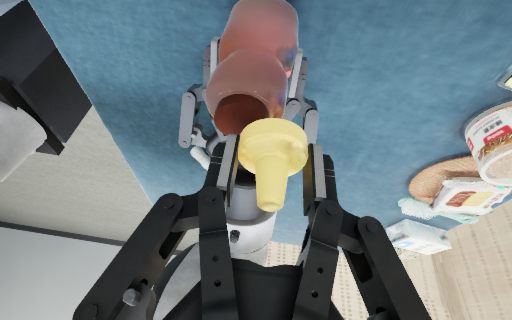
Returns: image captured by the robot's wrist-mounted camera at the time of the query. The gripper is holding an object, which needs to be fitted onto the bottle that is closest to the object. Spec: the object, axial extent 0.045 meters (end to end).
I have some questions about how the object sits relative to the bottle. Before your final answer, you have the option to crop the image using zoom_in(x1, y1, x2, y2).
zoom_in(180, 50, 380, 250)
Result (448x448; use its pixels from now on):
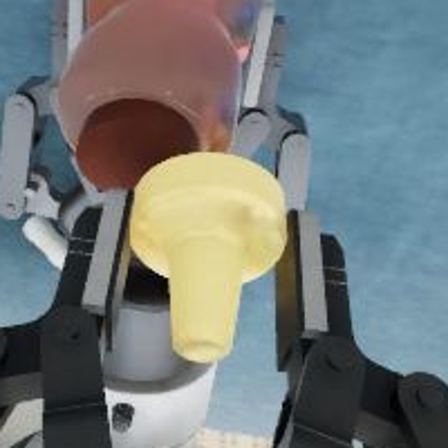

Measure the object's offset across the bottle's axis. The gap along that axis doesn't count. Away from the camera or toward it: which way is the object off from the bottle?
toward

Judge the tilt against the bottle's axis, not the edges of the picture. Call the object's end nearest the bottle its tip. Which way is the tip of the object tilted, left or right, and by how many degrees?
Left, 3 degrees

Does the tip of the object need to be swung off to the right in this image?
Yes.

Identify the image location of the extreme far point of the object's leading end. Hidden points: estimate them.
(197, 248)

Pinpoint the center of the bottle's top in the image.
(135, 165)

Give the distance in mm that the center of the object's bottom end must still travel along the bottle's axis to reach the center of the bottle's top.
14.6 mm

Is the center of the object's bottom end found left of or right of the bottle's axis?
right

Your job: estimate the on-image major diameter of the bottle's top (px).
122

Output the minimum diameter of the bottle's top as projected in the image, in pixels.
81

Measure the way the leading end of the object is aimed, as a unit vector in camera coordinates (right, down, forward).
[0.08, -0.81, 0.58]

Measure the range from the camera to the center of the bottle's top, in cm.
17.7 cm

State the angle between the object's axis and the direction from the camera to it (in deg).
50

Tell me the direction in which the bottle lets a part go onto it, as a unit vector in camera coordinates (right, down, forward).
[0.14, -0.81, 0.56]

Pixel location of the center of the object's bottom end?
(208, 205)

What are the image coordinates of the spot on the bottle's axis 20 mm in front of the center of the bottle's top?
(123, 218)

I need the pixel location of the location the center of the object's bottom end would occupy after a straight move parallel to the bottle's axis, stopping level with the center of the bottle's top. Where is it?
(213, 166)

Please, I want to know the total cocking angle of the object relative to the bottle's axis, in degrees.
3
